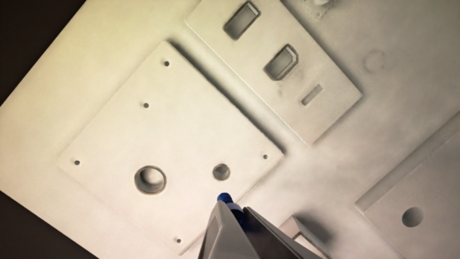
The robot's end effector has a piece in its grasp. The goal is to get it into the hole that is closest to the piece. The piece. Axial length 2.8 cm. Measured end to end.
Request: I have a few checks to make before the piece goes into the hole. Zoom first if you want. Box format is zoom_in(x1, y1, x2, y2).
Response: zoom_in(170, 140, 270, 240)
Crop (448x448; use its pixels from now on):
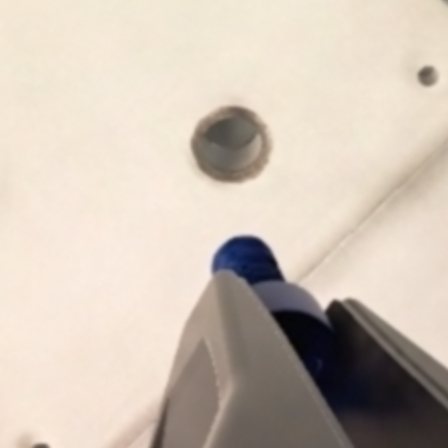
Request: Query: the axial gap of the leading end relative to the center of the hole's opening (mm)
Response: 37 mm
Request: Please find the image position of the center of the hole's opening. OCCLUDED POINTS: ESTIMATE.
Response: (231, 145)
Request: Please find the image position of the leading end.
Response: (242, 264)
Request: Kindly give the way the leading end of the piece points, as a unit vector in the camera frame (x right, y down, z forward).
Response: [-0.17, -0.12, 0.98]
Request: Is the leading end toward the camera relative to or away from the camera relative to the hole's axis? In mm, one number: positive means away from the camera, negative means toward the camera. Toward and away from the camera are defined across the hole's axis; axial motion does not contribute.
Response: 0
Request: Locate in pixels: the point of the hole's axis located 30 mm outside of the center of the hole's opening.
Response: (240, 237)
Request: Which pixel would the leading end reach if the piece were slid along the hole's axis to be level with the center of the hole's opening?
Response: (231, 143)
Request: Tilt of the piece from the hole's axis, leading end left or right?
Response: left
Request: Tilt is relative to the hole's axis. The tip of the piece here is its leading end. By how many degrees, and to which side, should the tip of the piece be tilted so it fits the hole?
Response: 7° to the right
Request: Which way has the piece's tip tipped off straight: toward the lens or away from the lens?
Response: Away from the lens, by 7°.
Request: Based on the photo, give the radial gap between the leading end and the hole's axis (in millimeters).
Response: 0 mm
